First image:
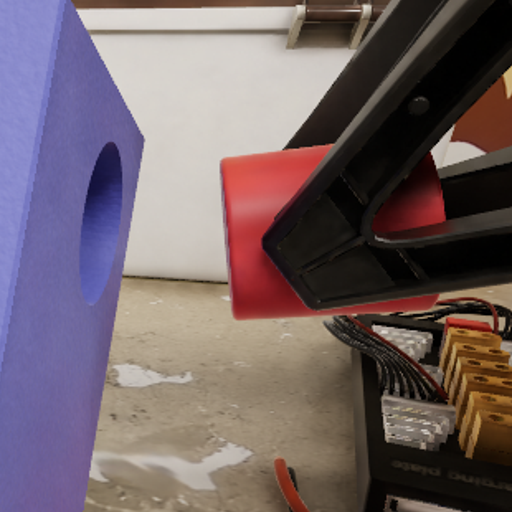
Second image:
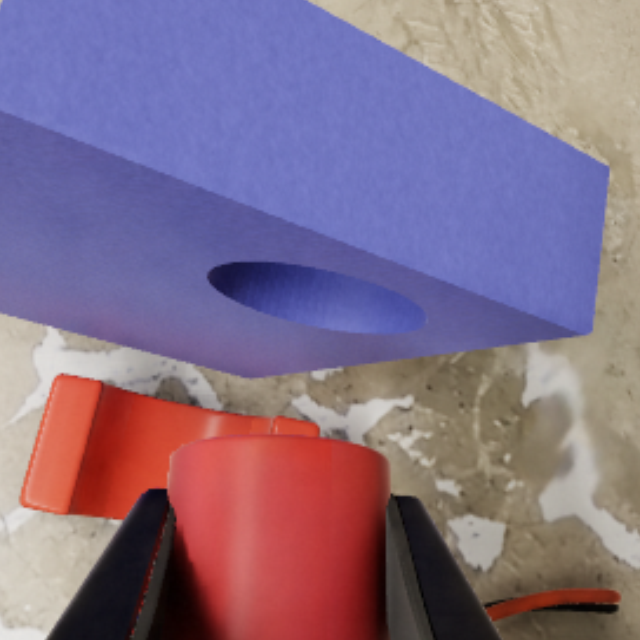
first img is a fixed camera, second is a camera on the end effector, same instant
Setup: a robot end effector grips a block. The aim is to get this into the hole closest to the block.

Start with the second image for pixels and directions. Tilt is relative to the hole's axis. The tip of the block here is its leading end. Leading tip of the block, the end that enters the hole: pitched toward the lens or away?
Away
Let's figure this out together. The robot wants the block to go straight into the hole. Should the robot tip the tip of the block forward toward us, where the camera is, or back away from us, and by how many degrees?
Forward toward us, 10 degrees.
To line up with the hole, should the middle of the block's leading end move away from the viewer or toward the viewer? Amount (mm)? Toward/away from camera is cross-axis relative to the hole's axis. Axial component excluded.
Toward, 0.2 mm
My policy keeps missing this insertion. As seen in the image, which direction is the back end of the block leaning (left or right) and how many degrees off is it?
Right, 9 degrees
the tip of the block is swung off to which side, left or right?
left
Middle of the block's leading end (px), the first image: (226, 239)
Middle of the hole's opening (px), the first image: (102, 224)
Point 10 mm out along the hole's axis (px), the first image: (155, 230)
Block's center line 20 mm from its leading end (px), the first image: (351, 228)
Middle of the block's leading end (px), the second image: (282, 459)
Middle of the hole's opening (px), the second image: (317, 302)
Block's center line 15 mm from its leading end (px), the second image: (276, 576)
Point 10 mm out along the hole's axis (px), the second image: (303, 370)
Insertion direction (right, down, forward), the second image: [0.18, -0.95, 0.24]
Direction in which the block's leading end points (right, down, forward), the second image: [0.01, -0.92, 0.39]
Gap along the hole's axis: 22.5 mm
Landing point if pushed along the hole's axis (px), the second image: (314, 301)
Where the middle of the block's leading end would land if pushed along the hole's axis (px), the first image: (101, 226)
